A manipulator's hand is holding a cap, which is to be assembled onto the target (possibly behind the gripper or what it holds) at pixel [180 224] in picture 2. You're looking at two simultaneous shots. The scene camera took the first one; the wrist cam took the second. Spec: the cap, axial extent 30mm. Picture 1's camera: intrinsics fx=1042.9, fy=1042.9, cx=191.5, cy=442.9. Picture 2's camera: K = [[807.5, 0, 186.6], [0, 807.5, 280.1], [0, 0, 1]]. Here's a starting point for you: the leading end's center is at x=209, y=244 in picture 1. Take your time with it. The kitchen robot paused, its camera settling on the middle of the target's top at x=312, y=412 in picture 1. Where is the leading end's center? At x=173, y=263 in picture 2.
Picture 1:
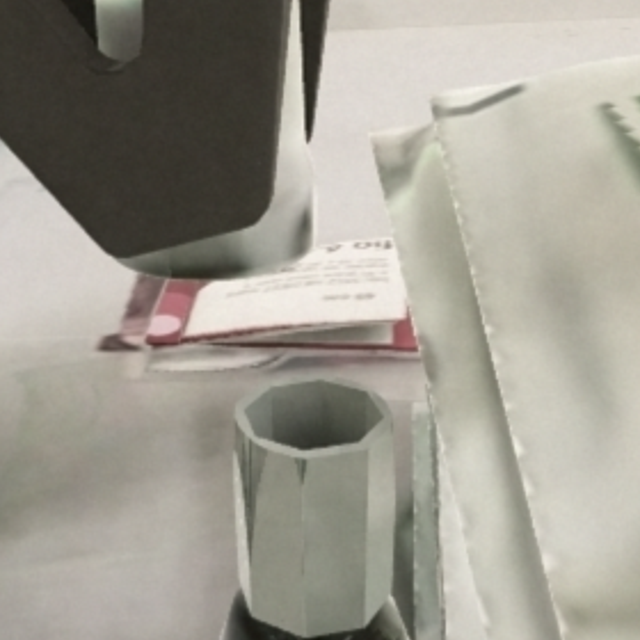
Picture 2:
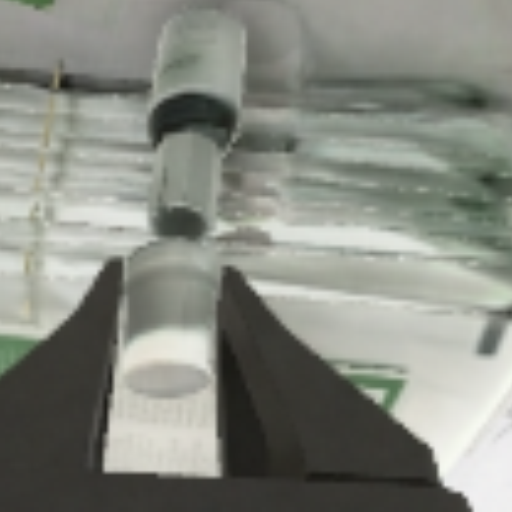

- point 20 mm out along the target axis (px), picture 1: x=309, y=228
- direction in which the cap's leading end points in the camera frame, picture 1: [0.06, 0.87, 0.49]
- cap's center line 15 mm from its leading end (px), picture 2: x=170, y=320
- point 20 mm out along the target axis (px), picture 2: x=173, y=292
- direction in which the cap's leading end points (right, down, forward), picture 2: [0.04, -0.83, 0.55]
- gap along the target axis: 18.6 mm
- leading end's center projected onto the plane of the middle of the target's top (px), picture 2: x=180, y=199
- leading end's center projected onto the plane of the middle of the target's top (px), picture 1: x=220, y=411
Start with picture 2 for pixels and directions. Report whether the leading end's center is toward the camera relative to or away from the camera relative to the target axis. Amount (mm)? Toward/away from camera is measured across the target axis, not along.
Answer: toward, 9.6 mm
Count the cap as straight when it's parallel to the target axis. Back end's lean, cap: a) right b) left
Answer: a
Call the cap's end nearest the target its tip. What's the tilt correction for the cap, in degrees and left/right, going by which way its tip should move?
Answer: 2° right
